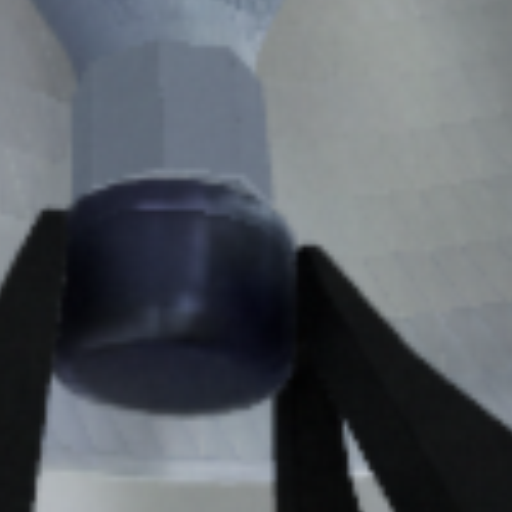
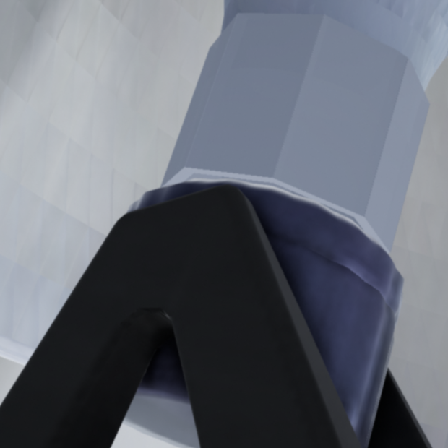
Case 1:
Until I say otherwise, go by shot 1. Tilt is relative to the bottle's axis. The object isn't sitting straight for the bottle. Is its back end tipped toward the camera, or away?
Toward

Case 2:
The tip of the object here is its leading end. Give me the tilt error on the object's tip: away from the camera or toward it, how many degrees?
Away from the camera, 6.8°

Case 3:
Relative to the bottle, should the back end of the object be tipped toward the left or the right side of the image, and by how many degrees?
Toward the right side, 5.7 degrees
